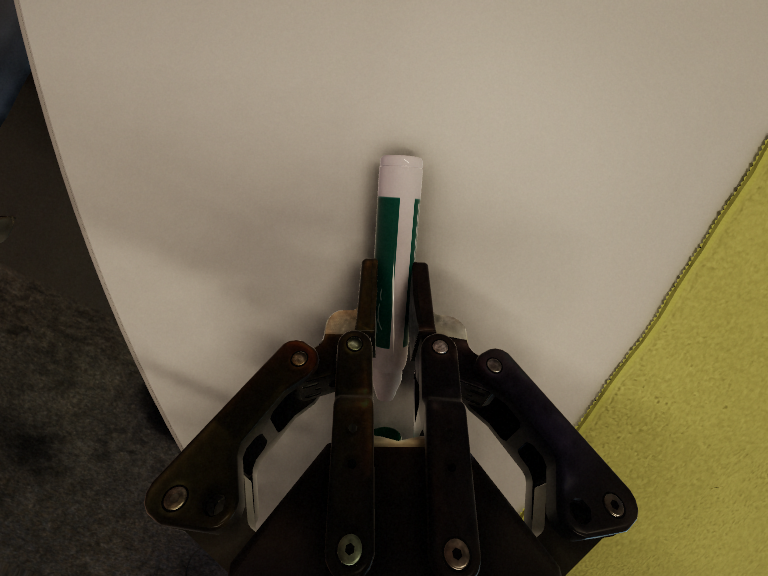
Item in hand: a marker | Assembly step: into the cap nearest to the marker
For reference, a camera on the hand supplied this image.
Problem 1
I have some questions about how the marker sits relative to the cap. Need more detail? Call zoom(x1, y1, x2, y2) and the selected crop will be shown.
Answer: zoom(270, 290, 460, 480)
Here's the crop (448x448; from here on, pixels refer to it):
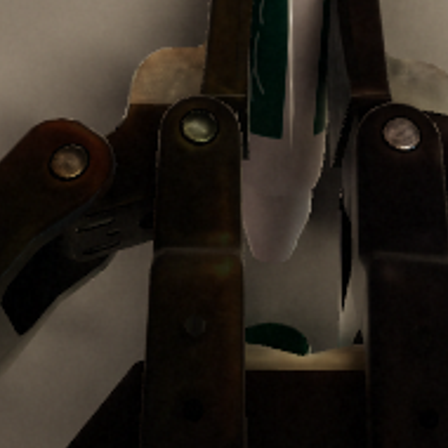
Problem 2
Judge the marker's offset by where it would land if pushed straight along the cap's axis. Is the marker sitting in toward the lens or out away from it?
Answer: out
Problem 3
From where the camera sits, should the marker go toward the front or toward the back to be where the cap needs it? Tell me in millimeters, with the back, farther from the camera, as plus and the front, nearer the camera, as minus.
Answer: -2 mm
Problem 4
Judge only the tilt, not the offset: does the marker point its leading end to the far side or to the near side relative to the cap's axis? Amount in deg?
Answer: far side, 1°
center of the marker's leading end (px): (271, 252)
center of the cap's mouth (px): (270, 345)
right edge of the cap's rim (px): (306, 345)
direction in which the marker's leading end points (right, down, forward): [-0.06, 0.97, 0.24]
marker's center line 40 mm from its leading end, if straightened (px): (272, 63)
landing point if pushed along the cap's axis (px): (270, 340)
